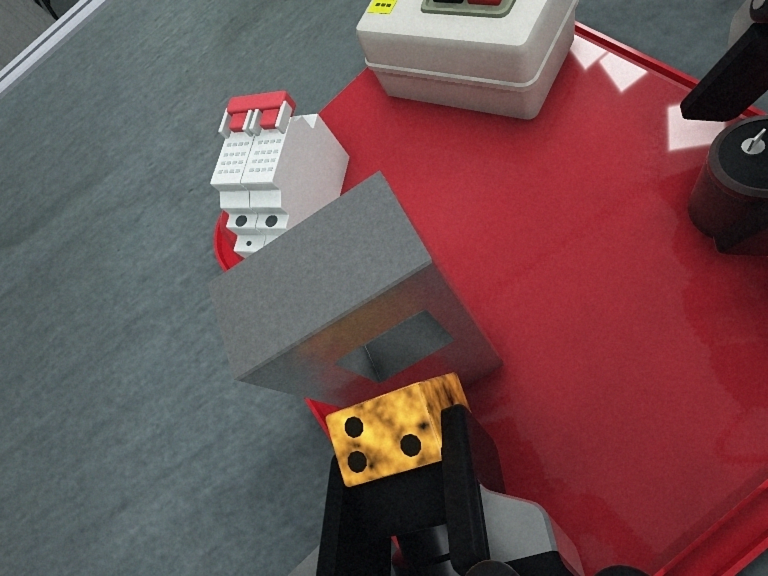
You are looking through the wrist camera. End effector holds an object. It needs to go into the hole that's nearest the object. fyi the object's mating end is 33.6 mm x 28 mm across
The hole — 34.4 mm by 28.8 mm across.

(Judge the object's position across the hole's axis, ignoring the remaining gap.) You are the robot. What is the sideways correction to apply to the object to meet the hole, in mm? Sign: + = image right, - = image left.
+6.2 mm
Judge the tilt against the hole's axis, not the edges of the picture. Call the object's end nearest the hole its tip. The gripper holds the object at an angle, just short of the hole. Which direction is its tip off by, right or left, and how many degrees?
Right, 6 degrees
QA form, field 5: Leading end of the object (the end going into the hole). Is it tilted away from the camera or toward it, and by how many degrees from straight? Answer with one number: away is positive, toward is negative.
-15°
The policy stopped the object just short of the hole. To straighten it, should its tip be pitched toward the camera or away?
Its tip should be pitched away from the camera.
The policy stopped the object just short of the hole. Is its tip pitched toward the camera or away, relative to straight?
Its tip is pitched toward the camera.
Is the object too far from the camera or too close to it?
Too close to the camera, by 1.8 mm.
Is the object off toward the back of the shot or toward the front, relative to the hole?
Toward the front
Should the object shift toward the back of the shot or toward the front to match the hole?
Toward the back
